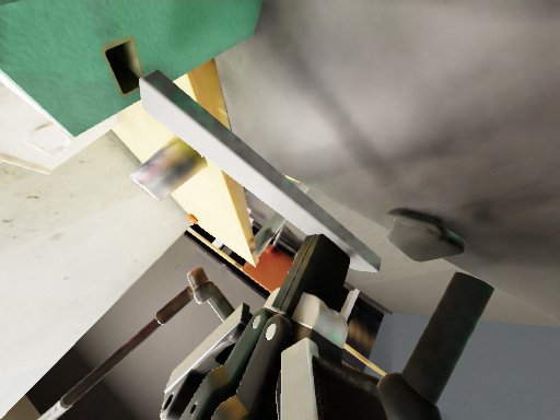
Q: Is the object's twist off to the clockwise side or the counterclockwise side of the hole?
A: clockwise
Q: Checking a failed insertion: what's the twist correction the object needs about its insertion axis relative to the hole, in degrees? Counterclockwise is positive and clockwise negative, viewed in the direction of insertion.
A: 6°
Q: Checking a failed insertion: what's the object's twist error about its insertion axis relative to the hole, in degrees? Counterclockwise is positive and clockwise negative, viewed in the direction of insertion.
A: -6°
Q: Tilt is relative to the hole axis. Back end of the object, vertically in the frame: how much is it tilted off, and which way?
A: 5°, up
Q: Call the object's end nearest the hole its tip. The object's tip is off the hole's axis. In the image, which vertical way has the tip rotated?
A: Down
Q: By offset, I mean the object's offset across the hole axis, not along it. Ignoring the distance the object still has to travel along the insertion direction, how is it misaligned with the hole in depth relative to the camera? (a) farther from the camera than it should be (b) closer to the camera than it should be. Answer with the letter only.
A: a
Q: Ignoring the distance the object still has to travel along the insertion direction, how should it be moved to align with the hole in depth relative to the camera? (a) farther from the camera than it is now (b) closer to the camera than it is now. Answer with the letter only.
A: b
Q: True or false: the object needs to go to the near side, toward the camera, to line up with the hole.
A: True
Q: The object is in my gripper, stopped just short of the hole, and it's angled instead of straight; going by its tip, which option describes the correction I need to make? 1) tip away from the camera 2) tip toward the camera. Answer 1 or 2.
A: 1
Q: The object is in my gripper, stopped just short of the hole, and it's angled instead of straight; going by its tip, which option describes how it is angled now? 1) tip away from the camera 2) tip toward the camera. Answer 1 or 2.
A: 2
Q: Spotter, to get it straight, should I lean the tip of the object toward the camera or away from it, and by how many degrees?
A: Away from the camera, 3°
